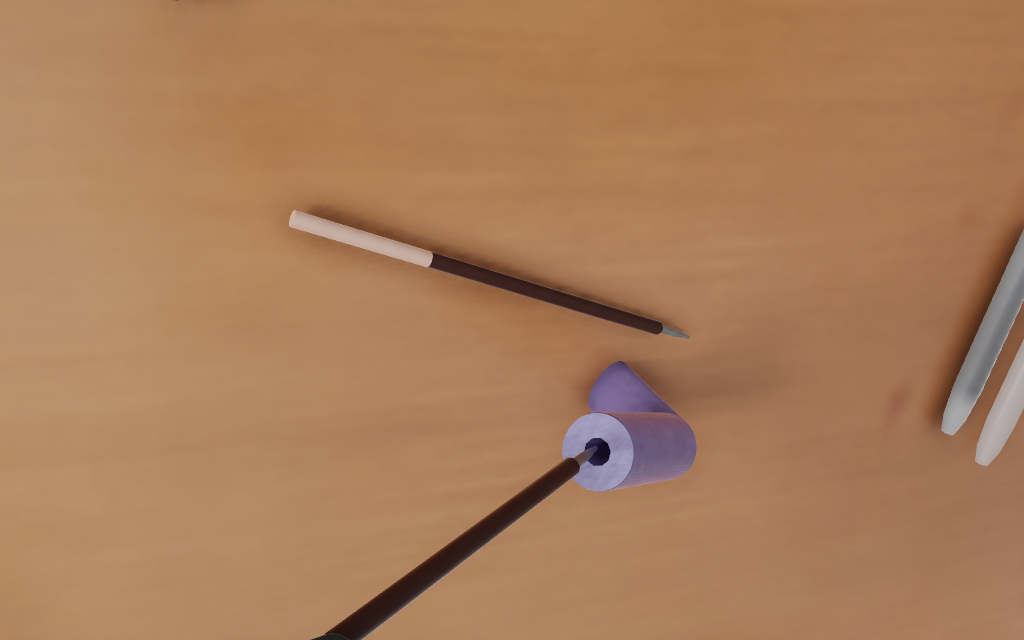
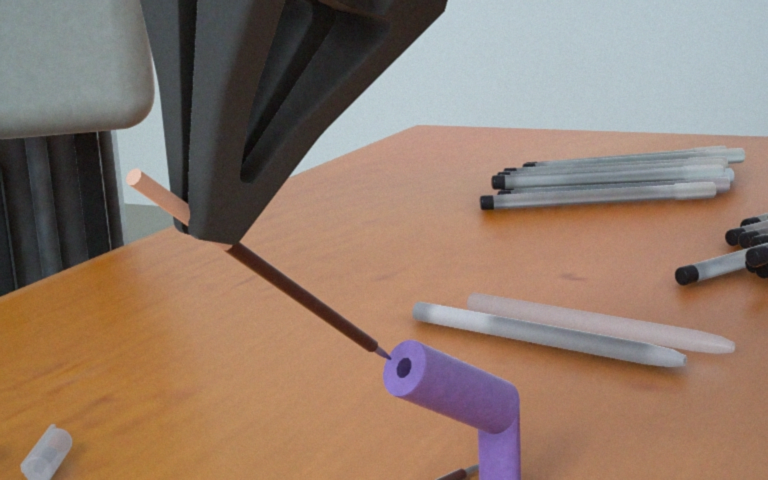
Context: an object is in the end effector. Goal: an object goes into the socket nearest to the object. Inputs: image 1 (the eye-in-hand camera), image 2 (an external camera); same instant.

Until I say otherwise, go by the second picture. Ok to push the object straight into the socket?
No. Swing the object's tail end 6.8 degrees down in the image and 16.4 degrees farther from the camera, pivoting on its leading end. Move the object 2.0 mm closer to the camera. Then push it straight in.
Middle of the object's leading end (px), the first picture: [597, 447]
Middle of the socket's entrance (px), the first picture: [597, 451]
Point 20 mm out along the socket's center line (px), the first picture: [556, 455]
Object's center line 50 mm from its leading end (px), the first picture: [468, 543]
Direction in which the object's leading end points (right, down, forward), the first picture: [0.51, -0.22, 0.83]
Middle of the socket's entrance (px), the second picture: [403, 367]
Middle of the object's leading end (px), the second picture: [391, 359]
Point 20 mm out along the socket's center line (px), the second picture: [354, 347]
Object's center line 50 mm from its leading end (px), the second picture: [303, 297]
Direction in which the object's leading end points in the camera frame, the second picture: [0.45, 0.40, 0.80]
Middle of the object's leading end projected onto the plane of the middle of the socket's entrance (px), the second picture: [400, 363]
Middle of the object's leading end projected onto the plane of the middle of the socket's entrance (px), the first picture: [604, 446]
